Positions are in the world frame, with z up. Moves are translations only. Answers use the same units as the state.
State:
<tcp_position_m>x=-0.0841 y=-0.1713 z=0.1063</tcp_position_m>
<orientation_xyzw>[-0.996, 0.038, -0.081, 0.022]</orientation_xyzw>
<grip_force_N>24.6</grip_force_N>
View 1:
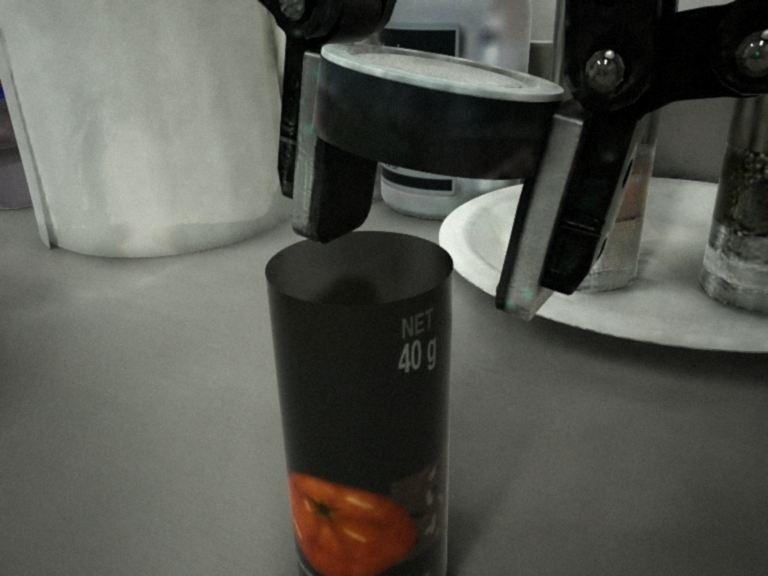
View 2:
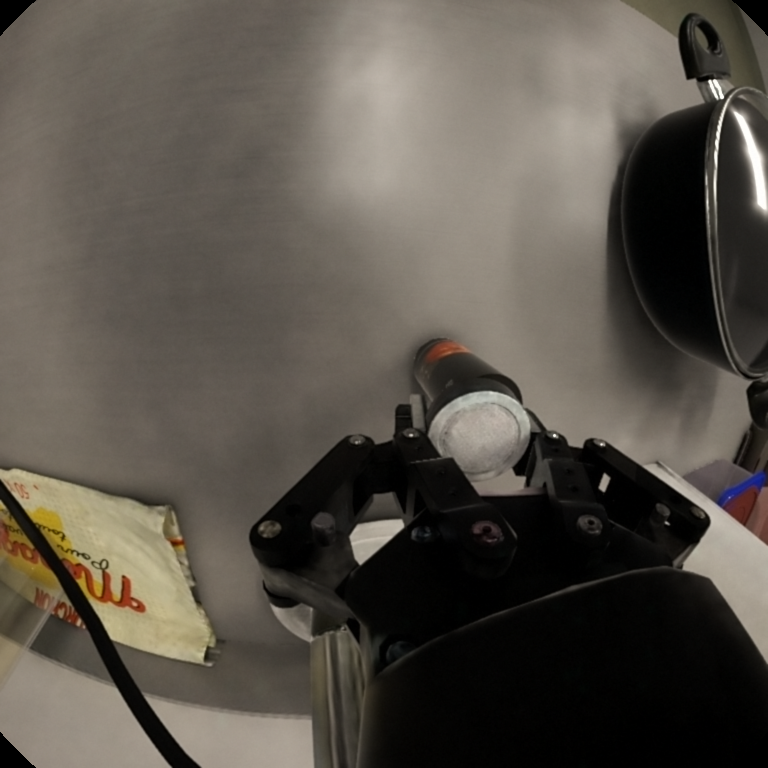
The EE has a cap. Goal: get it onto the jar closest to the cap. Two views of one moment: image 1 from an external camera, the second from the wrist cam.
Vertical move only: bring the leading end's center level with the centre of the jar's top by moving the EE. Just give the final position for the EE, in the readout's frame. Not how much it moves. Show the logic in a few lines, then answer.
Now at x=-0.0841 y=-0.1713 z=0.1063
Move by x=0.0000 y=0.0000 z=-0.0294
x: -0.0841 + 0.0000 = -0.0841
y: -0.1713 + 0.0000 = -0.1713
z: 0.1063 - 0.0294 = 0.0769
Answer: x=-0.0841 y=-0.1713 z=0.0769
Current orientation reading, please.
[-0.996, 0.038, -0.081, 0.022]
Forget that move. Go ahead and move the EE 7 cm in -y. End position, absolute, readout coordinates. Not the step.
x=-0.0841 y=-0.2413 z=0.1063
